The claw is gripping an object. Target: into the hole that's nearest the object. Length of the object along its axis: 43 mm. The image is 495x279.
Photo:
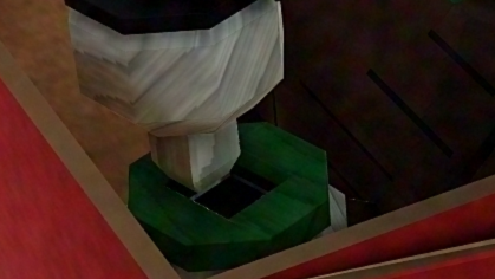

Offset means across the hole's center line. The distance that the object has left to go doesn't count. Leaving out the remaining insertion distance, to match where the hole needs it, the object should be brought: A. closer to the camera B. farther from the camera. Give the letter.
B

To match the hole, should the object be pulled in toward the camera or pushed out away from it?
Pushed out

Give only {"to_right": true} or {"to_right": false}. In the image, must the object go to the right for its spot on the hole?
{"to_right": true}
